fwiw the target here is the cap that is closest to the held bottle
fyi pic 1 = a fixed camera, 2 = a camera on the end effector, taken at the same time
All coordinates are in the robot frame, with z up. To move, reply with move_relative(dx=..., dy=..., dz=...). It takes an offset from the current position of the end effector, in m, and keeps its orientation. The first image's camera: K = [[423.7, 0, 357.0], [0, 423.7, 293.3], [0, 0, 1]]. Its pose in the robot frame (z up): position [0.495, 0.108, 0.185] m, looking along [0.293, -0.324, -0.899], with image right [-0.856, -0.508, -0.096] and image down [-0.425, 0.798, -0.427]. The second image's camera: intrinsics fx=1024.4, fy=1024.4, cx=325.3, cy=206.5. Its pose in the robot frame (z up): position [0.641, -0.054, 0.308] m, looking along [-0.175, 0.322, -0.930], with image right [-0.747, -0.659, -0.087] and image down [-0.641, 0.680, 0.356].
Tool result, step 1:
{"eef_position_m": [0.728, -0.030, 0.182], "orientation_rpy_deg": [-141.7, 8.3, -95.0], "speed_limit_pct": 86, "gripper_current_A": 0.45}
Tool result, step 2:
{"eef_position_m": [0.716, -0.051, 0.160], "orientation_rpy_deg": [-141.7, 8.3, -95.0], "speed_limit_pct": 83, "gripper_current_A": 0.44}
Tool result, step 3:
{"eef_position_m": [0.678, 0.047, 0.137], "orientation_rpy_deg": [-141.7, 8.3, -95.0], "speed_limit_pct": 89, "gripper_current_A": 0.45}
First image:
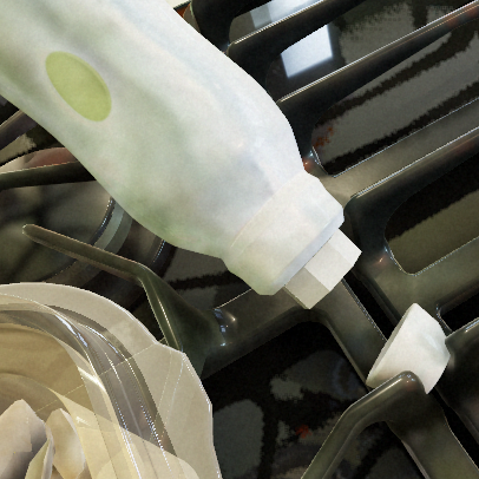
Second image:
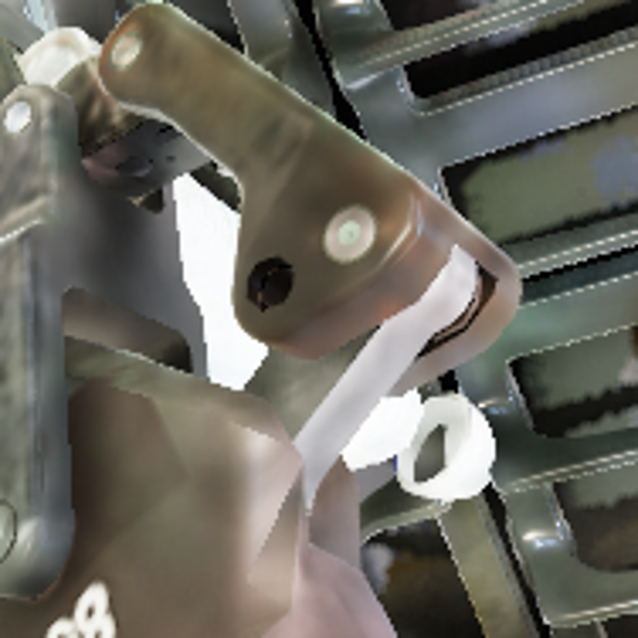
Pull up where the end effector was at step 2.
[0.716, -0.051, 0.160]
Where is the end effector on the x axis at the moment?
0.678
